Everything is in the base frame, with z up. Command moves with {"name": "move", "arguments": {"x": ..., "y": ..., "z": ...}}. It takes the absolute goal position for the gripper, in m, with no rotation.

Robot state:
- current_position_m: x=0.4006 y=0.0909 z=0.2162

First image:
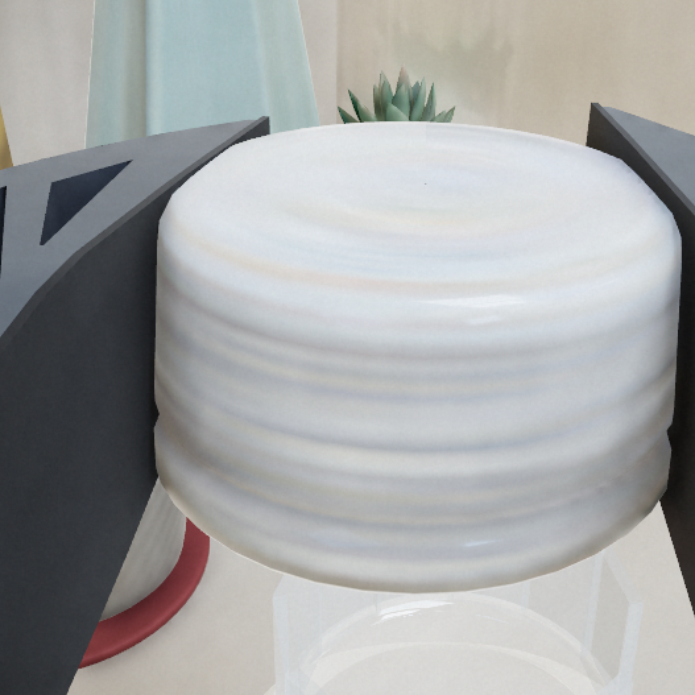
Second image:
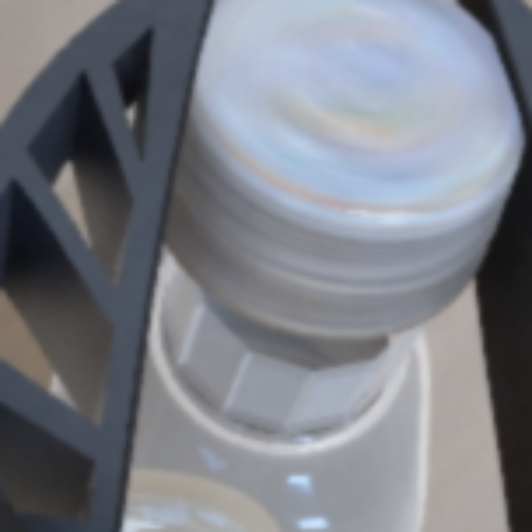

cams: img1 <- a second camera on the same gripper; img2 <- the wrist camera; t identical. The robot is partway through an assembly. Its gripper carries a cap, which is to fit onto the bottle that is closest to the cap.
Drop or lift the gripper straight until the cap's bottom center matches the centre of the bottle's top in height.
{"name": "move", "arguments": {"x": 0.4006, "y": 0.0909, "z": 0.1918}}
